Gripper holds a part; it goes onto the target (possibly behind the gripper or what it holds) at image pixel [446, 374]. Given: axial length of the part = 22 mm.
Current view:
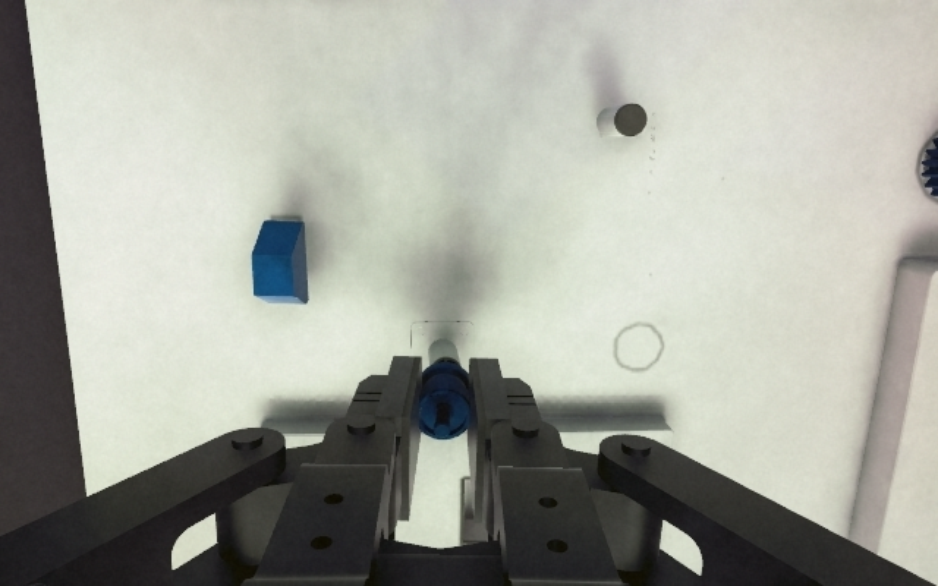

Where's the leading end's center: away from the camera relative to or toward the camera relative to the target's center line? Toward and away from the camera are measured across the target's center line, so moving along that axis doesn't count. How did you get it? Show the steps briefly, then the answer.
Leading end at (445, 386), target at (446, 374)
Gap along the axis ≈ 1.5 mm
Pushed straight on, it lands at (445, 383)
Its miss has a component of 9.6 px away from the camera
Scale that way ≈ 3.67 px/mm
Offset = 9.6 / 3.67 = 2.6 mm
So: Away
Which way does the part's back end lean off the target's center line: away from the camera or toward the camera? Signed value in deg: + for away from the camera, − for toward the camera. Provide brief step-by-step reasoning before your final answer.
If it were straight, the part would be seen about 22° from end-on
It's seen about 26° from end-on
Its back end leans 26 - 22 = 4° away from the camera, so its leading end points toward the camera
So: 4
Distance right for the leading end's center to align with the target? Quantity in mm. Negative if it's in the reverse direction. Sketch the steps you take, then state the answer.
Leading end at (445, 386), target at (446, 374)
Gap along the axis ≈ 1.5 mm
Pushed straight on, it lands at (445, 383)
Its miss has a component of 2.3 px left
Scale that way ≈ 3.91 px/mm
Offset = 2.3 / 3.91 = 0.6 mm
So: 0.6
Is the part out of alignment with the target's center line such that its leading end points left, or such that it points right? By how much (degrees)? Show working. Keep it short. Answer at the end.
Leading end at (445, 386)
20 mm back along its center line: (443, 425)
If it were straight, that would be at (448, 419)
The difference has a component of 5.7 px left
At about 4.47 px/mm, that's 5.7 / 4.47 = 1.3 mm
Its back end leans asin(1.3 / 20) = 4° that way, so its leading end points right
So: 4° right
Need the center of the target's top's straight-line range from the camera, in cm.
16.6 cm
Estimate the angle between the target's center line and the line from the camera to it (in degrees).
21
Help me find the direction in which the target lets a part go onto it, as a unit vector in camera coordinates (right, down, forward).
[-0.07, -0.23, 0.97]
